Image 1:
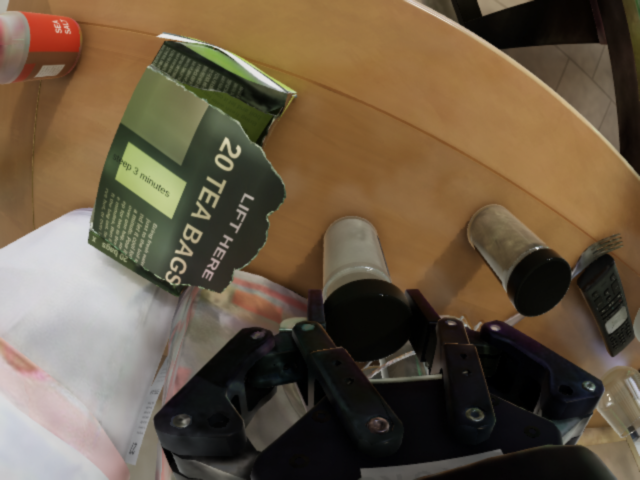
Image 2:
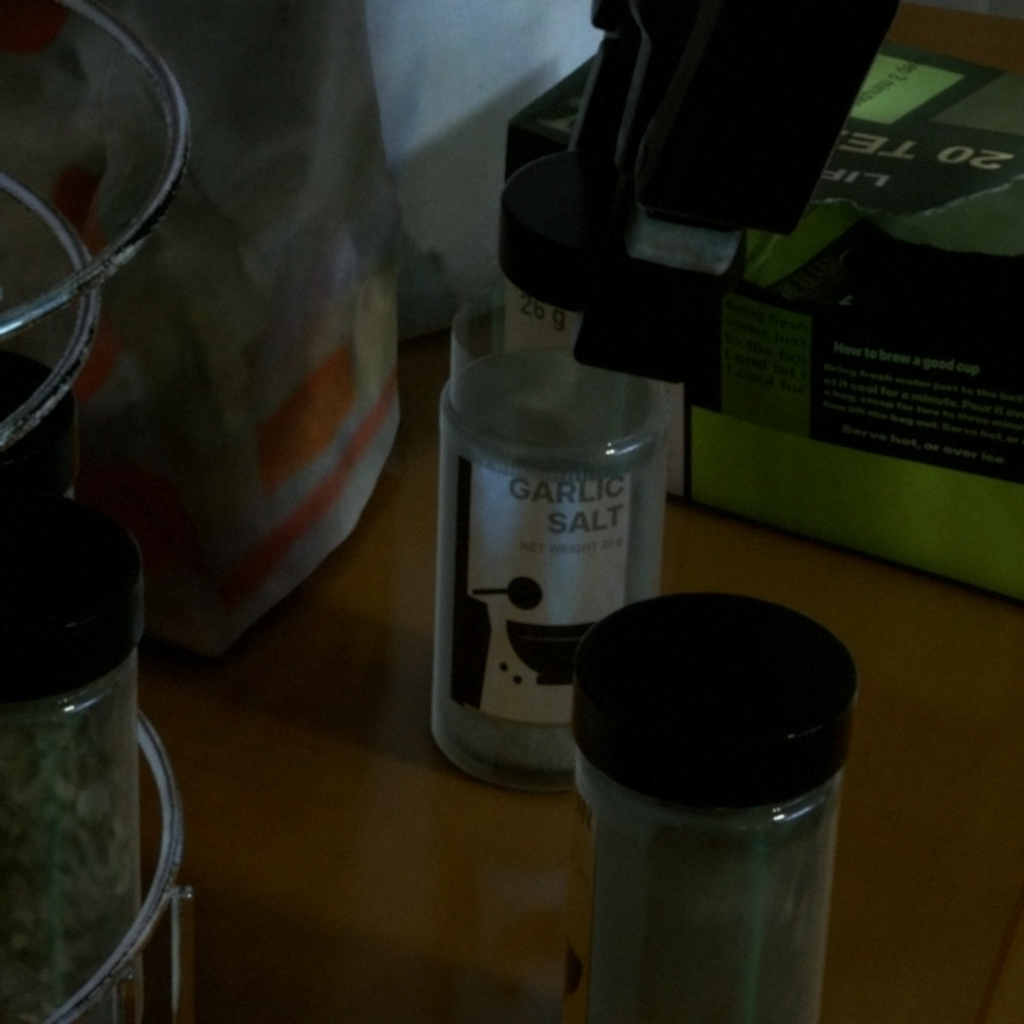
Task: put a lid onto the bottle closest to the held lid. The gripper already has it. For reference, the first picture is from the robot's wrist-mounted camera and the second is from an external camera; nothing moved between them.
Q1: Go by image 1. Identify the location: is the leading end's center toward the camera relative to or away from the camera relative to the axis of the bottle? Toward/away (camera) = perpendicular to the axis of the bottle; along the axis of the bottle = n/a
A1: toward
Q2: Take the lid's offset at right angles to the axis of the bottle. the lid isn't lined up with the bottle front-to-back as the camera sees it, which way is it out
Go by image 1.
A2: forward, toward the camera
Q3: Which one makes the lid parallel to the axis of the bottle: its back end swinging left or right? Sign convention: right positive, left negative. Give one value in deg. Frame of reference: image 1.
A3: -1
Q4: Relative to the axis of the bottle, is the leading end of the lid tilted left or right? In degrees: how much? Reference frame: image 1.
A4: left, 1°
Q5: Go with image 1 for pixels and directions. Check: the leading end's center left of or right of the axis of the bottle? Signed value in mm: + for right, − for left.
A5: 2.2
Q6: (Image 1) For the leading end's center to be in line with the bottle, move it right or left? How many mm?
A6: left, 2.2 mm
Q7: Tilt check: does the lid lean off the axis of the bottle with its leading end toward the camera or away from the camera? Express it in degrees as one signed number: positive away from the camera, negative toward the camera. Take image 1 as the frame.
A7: 0
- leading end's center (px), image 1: (365, 315)
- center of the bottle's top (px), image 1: (358, 298)
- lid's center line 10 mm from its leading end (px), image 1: (367, 328)
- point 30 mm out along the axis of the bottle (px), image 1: (363, 332)
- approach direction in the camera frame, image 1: [0.02, -0.46, 0.89]
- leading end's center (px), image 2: (621, 260)
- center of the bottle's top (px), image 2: (556, 396)
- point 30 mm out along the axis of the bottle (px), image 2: (563, 251)
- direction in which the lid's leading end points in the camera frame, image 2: [-0.03, 0.85, 0.52]
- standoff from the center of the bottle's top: 28.3 mm
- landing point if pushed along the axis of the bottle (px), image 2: (613, 396)
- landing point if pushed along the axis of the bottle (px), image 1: (360, 283)
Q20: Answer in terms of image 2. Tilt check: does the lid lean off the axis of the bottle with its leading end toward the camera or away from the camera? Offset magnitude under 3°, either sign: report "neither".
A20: neither
